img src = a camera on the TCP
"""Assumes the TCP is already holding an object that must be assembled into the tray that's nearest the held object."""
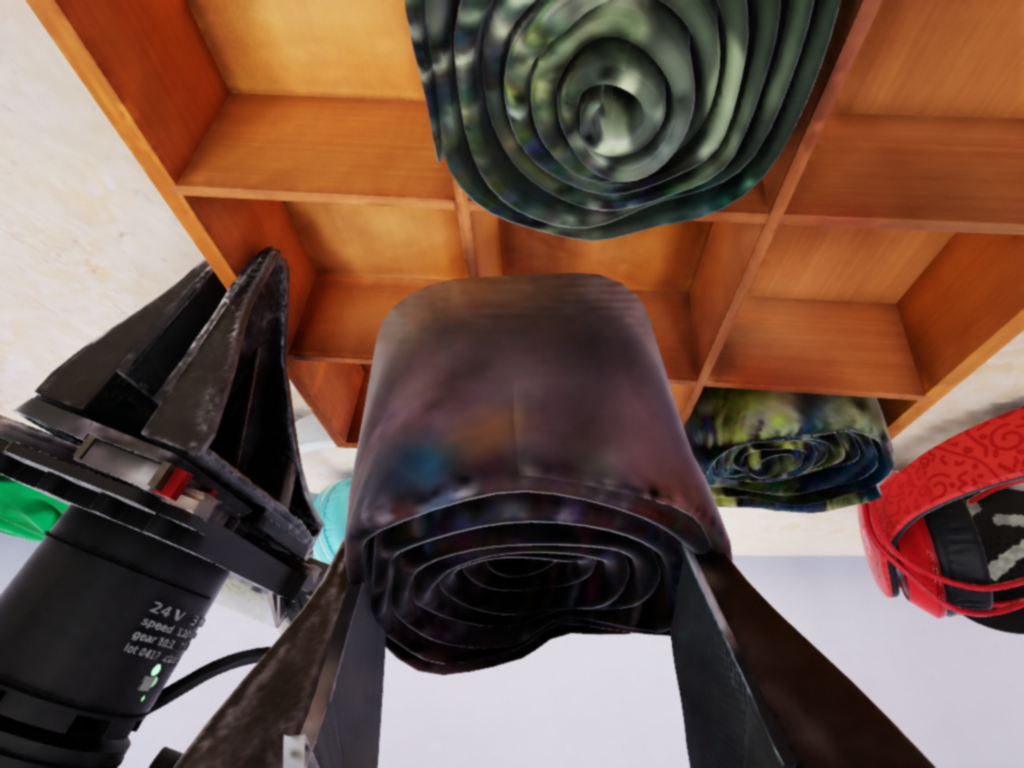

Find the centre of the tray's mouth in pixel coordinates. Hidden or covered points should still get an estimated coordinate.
(601,310)
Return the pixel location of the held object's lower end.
(515,382)
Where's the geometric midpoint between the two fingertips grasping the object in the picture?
(520,545)
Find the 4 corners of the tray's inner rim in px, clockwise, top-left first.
(469,211), (768,222), (697,381), (490,368)
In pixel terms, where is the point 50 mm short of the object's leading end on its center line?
(525,527)
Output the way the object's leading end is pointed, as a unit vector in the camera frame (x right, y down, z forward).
[-0.04, -0.73, 0.69]
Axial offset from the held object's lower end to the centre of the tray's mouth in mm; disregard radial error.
30.5 mm
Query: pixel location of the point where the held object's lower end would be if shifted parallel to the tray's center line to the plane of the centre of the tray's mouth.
(523,305)
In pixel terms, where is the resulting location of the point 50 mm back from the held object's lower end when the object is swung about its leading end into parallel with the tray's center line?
(497,542)
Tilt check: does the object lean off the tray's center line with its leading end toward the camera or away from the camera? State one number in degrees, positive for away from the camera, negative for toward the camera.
12
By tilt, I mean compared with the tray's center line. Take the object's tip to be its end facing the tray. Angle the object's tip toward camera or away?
toward
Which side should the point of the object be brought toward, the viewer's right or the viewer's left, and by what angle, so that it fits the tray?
The viewer's right, 8°
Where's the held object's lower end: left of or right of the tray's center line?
left
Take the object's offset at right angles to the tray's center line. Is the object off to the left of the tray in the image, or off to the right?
It's off to the left.
